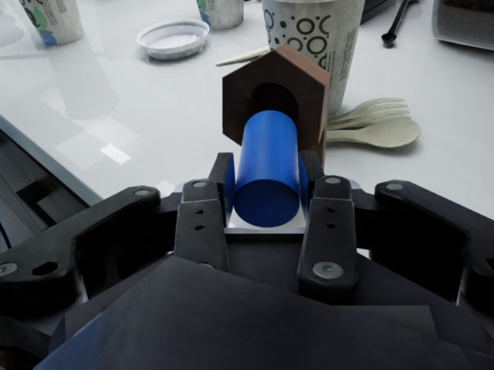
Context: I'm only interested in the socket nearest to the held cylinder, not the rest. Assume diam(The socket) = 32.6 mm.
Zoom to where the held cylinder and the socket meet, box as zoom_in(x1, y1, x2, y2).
zoom_in(140, 60, 330, 250)
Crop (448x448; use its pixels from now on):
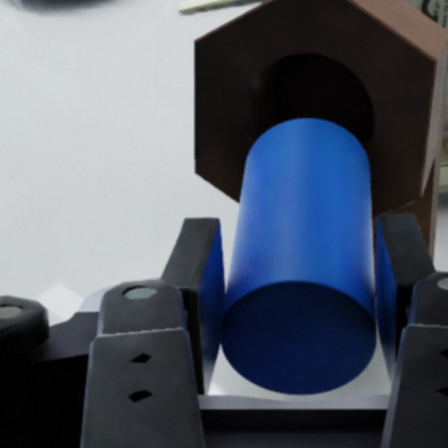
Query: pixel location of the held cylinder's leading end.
(307, 172)
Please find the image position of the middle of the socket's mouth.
(307, 120)
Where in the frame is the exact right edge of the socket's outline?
(374, 125)
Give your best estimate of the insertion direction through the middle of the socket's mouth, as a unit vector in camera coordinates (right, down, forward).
[0.27, -0.42, 0.86]
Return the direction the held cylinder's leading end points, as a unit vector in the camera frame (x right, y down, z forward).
[0.07, -0.64, 0.76]
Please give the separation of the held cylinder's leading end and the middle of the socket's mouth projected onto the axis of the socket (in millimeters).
8.9
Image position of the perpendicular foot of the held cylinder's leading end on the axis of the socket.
(299, 130)
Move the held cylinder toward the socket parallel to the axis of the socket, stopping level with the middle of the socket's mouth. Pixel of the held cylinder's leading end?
(315, 161)
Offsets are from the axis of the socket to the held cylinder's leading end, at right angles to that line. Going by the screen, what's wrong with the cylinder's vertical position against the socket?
It's low
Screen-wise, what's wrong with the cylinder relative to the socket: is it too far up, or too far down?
It's too far down on the screen.
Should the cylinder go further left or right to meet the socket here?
left
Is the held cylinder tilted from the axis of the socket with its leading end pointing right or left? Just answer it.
left
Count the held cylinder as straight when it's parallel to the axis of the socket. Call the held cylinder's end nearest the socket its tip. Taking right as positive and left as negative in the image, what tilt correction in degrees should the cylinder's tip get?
11°
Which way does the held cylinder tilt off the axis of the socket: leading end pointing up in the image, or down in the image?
up
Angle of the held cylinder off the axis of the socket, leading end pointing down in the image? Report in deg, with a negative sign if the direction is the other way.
-14
